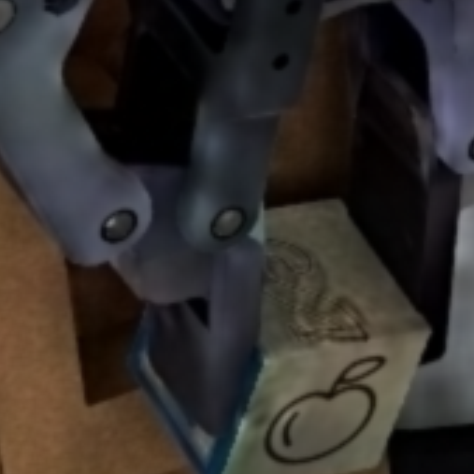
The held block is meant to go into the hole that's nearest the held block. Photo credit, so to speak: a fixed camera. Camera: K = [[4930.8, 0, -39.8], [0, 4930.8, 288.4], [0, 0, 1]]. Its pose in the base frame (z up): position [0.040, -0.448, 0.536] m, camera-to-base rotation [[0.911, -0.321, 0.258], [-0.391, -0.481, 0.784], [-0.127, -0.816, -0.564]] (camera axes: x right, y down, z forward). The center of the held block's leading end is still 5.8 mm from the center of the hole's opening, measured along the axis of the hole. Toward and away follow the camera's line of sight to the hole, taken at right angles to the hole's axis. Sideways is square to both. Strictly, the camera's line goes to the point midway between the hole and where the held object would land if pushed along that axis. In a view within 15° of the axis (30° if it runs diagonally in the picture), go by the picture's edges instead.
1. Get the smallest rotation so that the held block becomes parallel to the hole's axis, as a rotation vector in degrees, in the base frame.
[-16, 0, -1]

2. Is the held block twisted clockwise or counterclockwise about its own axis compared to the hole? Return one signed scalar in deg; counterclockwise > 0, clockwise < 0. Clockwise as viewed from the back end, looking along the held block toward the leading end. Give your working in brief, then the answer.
Across its leading end, its midline runs from [147, 294] to [314, 266]
Matched to the hole, that would run from [144, 312] to [318, 248]
So it's rolled about 15° clockwise
So: -15

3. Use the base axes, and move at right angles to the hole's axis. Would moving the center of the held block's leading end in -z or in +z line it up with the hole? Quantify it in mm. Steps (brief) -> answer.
Move right ≈ -8.6 mm, along [0.88, 0.00, 0.47]
Move away from the camera ≈ -1.8 mm, along [0.47, 0.00, -0.88]
z: -8.6 × 0.47 + -1.8 × -0.88 = -2.5 mm
So: 2.5 mm -z

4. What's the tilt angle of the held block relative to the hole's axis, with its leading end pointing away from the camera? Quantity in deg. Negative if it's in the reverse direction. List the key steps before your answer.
If it were straight, the held block would be seen about 40° from end-on
It's seen about 55° from end-on
Its back end leans 55 - 40 = 15° away from the camera, so its leading end points towards the camera
So: -15

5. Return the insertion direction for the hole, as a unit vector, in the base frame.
[0.00, 1.00, 0.00]

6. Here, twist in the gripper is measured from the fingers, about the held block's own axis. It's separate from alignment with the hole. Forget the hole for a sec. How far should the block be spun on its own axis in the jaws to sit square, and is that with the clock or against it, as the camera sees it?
10 degrees against the clock
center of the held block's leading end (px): [231, 280]
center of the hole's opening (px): [166, 292]
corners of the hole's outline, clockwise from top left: [62, 241], [248, 175], [267, 342], [85, 408]
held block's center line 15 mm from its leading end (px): [277, 347]
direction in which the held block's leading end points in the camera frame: [-0.42, -0.68, 0.60]
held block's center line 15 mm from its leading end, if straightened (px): [275, 328]
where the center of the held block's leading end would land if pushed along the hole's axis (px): [215, 261]
